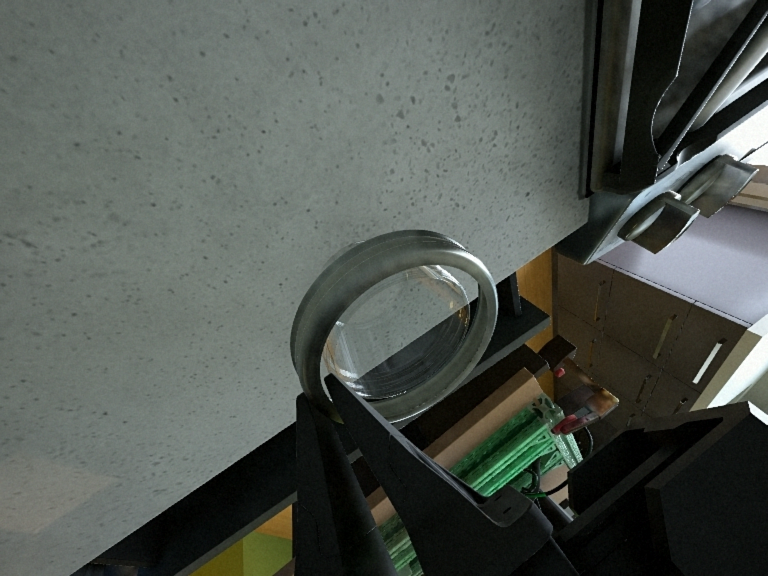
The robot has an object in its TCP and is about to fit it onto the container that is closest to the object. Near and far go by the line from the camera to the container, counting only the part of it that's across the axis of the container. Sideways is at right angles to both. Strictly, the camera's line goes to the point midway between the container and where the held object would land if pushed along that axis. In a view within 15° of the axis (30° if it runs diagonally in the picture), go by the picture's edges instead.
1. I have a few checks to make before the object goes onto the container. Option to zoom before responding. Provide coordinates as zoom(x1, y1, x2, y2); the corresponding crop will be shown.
zoom(180, 70, 580, 470)
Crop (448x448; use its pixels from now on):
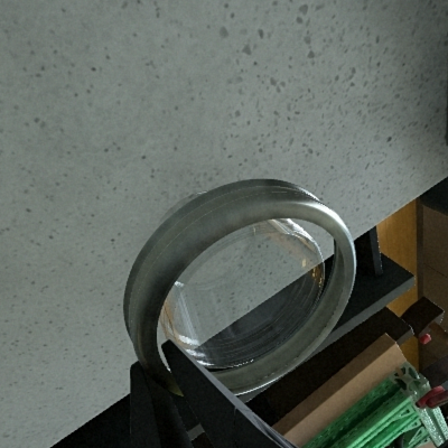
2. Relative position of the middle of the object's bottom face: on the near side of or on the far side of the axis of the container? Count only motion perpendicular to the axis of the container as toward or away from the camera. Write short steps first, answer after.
Leading end at (242, 289), container at (253, 306)
Gap along the axis ≈ 10.8 mm
Pushed straight on, it lands at (230, 273)
Its miss has a component of 39.2 px to the near side
Scale that way ≈ 1.54 px/mm
Offset = 39.2 / 1.54 = 25.5 mm
So: Near side
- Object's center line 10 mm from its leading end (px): (253, 305)
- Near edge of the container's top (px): (213, 250)
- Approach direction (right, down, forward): [-0.40, -0.49, 0.77]
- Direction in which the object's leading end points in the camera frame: [-0.40, -0.46, 0.79]
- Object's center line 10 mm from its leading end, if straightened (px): (254, 305)
